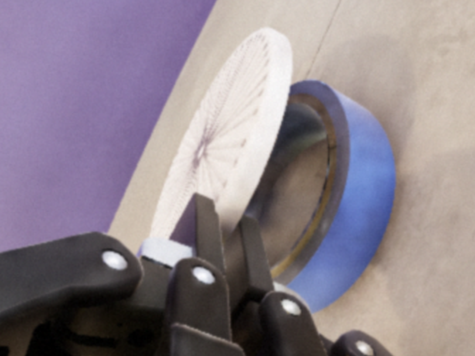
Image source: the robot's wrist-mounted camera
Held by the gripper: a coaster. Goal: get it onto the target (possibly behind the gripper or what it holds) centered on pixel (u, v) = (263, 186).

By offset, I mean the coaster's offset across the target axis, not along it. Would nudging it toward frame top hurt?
Yes
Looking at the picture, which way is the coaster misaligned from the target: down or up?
Up
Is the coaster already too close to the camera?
Yes
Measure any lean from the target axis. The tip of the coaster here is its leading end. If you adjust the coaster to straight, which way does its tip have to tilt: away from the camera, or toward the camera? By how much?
Away from the camera, 10 degrees
